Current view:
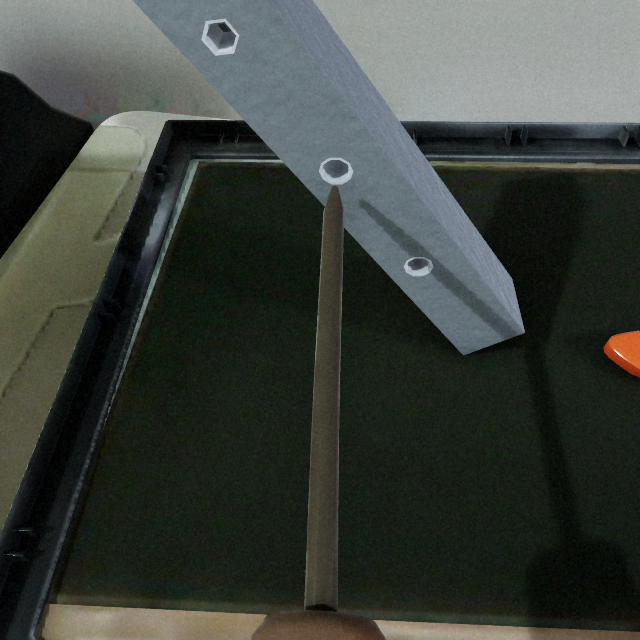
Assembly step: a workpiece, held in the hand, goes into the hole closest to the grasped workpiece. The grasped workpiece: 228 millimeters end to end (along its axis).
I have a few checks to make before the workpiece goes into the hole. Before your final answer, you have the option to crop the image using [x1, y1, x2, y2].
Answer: [280, 120, 400, 240]
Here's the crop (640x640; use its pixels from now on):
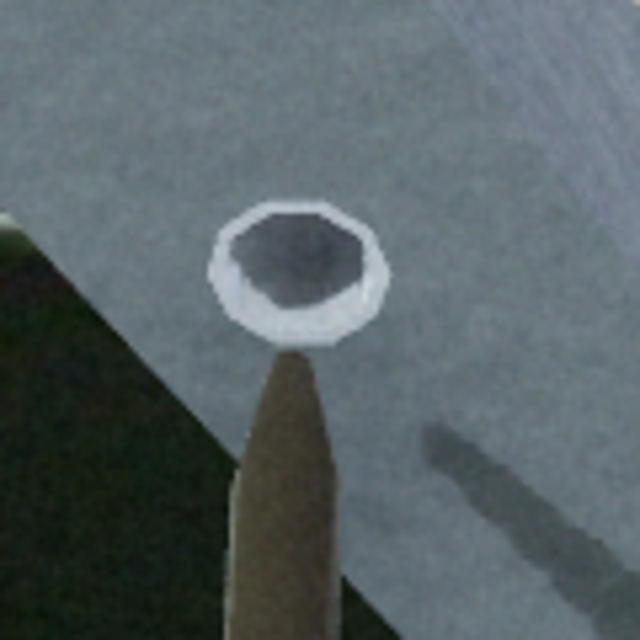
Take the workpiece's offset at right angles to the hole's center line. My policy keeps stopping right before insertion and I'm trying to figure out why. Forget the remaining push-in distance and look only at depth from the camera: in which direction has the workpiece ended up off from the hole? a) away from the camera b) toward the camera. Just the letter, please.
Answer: a
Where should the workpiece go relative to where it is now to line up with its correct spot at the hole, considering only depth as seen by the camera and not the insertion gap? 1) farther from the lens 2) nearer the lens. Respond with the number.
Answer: 2
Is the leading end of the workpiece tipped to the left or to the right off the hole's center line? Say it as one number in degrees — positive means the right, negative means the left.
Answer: -1
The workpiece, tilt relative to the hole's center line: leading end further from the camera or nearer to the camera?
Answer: nearer
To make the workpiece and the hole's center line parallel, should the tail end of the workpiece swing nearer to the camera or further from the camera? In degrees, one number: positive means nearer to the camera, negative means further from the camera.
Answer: 3
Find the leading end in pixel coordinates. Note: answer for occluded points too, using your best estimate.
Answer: x=291, y=368
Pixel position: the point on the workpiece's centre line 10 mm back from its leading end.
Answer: x=286, y=500
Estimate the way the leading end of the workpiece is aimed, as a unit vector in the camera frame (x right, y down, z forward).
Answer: [0.04, -0.80, 0.60]
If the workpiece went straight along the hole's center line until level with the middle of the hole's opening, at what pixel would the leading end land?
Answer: x=293, y=312
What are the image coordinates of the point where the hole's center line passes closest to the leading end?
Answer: x=296, y=329
